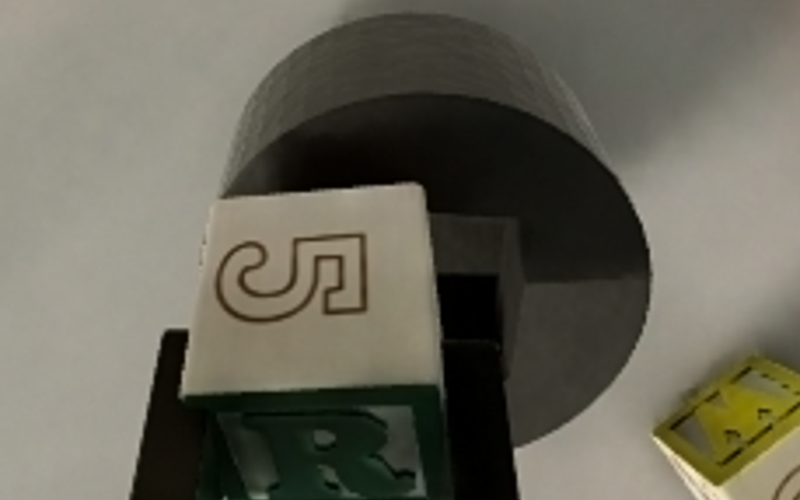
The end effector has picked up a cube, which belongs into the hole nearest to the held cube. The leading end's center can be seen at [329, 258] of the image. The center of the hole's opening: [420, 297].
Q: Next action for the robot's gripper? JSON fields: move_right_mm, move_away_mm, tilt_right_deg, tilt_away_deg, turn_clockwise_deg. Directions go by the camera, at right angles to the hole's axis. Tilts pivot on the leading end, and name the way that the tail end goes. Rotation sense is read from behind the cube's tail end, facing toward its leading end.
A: {"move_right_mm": 13.7, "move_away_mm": 12.5, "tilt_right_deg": 1, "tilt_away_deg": -15, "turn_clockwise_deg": 11}
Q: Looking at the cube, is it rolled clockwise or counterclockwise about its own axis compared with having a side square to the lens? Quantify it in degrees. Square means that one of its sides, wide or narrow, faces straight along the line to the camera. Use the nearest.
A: 10° counterclockwise
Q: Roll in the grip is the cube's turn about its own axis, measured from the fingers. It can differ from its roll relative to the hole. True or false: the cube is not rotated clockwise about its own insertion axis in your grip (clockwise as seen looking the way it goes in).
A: True
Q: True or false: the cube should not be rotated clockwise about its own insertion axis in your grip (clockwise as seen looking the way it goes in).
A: False
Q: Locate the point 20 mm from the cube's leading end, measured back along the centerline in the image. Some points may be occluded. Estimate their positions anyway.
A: [326, 379]
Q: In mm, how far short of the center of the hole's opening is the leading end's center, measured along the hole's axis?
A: 7 mm
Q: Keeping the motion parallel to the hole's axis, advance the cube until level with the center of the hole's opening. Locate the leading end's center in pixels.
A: [331, 232]
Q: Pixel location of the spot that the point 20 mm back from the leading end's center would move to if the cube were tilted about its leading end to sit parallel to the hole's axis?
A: [325, 351]
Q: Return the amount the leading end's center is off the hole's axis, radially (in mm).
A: 19
